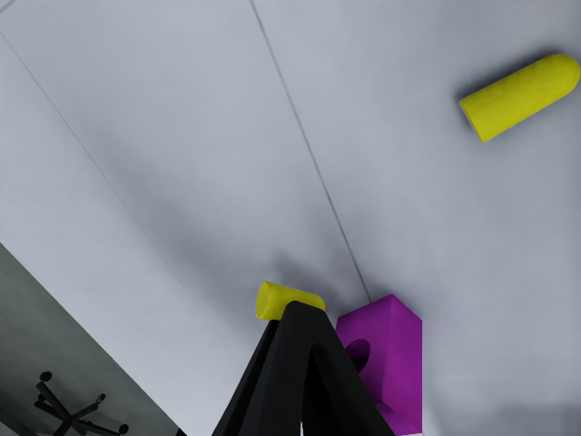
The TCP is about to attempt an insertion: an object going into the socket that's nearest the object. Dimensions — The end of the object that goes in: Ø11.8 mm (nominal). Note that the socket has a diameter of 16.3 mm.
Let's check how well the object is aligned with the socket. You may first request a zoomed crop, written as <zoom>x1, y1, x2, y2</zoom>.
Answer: <zoom>230, 240, 410, 420</zoom>
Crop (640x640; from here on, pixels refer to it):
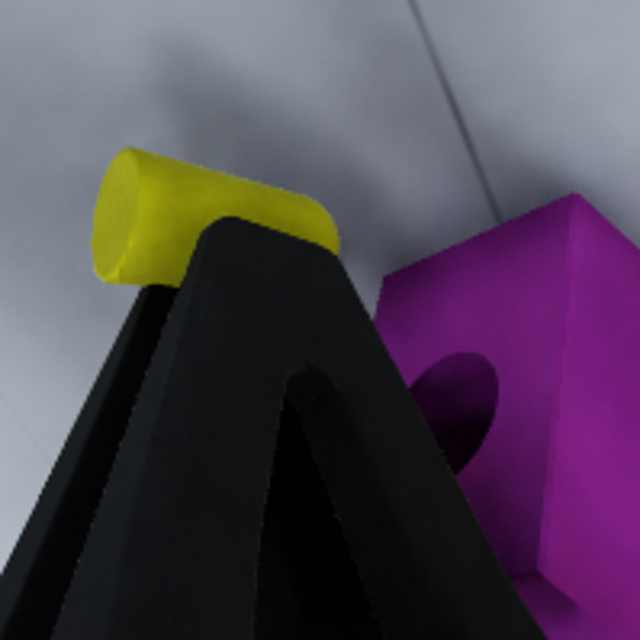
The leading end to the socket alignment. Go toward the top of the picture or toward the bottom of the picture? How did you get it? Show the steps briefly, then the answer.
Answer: Leading end at [332, 252], socket at [439, 419]
Gap along the axis ≈ 21.2 mm
Pushed straight in, it lands at [469, 369]
Its miss has a component of 58.0 px toward the top of the picture
Scale that way ≈ 9.48 px/mm
Offset = 58.0 / 9.48 = 6.1 mm
Final answer: down
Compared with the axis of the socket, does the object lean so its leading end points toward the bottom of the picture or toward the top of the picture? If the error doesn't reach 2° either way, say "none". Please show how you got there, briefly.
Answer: Leading end at [332, 252]
20 mm back along its center line: [156, 221]
If it were straight, that would be at [192, 134]
The difference has a component of 89.4 px toward the bottom of the picture
At about 10.2 px/mm, that's 89.4 / 10.2 = 8.8 mm
Its rear end leans asin(8.8 / 20) = 26° that way, so its leading end points toward the top of the picture
Final answer: up
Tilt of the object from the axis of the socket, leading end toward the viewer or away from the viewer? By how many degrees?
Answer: 6° away
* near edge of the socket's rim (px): [476, 452]
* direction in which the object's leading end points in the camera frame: [0.90, 0.25, 0.36]
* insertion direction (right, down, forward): [0.73, 0.65, 0.22]
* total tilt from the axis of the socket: 27°
